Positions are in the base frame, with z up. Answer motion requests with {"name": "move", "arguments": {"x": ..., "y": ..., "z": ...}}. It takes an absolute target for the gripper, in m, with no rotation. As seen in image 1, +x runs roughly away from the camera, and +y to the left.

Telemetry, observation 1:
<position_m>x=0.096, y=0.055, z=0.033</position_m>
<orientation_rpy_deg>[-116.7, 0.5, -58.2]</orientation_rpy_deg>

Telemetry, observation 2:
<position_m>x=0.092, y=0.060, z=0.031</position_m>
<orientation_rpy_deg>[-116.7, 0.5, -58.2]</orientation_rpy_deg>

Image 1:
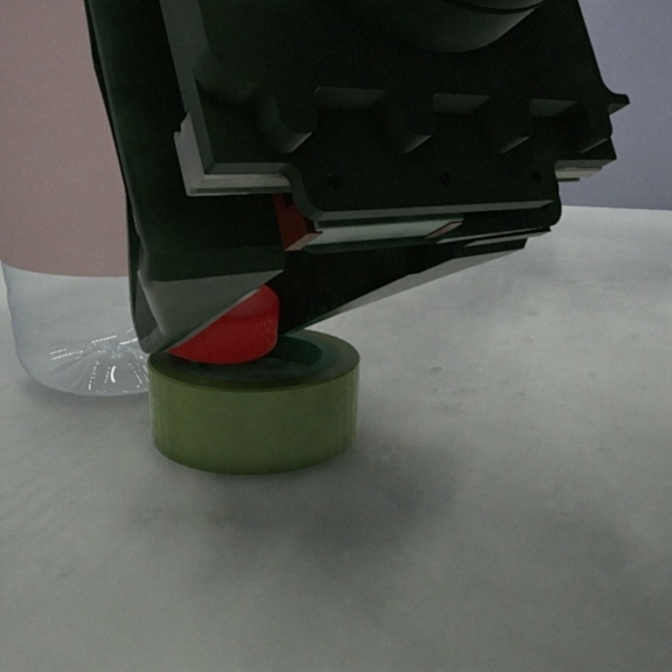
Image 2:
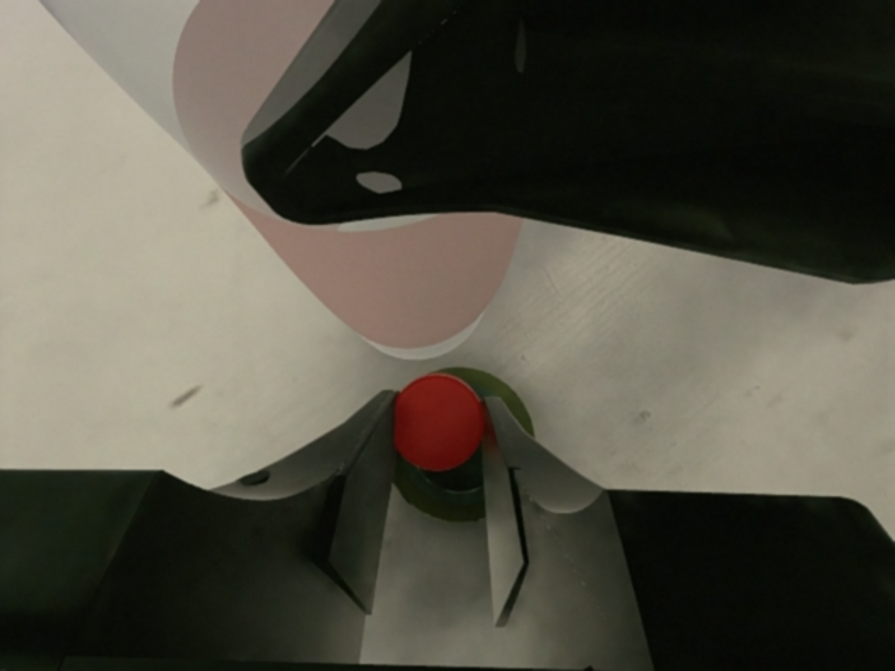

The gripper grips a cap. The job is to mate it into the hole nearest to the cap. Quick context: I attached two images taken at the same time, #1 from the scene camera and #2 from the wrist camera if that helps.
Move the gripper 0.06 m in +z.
{"name": "move", "arguments": {"x": 0.092, "y": 0.060, "z": 0.091}}
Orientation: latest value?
[-116.7, 0.5, -58.2]
